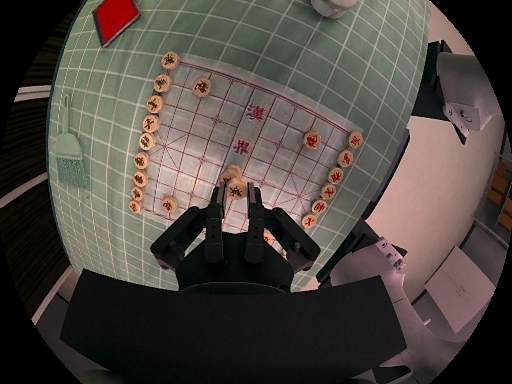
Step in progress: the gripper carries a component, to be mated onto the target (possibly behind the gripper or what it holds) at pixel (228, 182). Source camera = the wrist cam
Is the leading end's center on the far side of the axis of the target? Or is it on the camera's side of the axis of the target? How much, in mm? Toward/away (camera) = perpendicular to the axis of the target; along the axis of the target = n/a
0 mm
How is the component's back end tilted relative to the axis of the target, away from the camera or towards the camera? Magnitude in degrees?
Can't tell exactly from this view: somewhere between 3.0 deg away and 33.0 deg away. I'd look again from closer, or from another side.
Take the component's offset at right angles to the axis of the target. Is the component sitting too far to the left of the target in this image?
No
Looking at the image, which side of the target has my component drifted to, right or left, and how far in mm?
Right, 10 mm
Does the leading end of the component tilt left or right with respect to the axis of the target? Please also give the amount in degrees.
Unclear from this view: probably between 13.0 deg left and 15.0 deg right. A closer look or another angle would help.
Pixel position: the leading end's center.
(236, 186)
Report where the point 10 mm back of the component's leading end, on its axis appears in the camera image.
(236, 191)
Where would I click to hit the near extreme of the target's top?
(231, 172)
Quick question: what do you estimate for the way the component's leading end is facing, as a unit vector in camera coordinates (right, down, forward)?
[-0.06, -0.60, 0.80]
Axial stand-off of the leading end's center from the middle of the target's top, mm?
Can't tell exactly at this size: about 0 to 11 mm. A closer look would help.
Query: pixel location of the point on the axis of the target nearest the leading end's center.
(228, 183)
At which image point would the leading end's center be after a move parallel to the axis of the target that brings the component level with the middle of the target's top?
(237, 184)
